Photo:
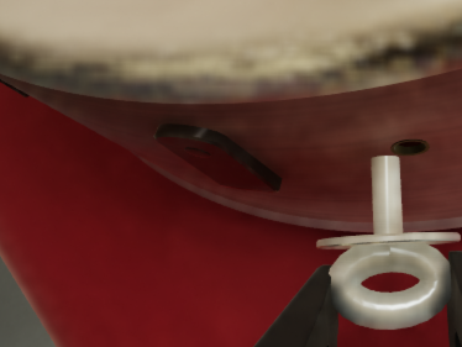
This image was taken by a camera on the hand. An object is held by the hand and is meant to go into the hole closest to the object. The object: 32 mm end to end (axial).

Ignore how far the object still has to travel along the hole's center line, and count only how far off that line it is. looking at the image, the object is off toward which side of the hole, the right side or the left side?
the left side
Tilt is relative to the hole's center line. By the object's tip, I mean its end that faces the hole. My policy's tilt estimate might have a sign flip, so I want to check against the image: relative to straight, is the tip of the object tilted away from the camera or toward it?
The tip is tilted toward the camera.
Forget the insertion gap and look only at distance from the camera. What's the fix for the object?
Move it away from the camera.
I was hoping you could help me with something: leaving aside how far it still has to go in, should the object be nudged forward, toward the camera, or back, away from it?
back
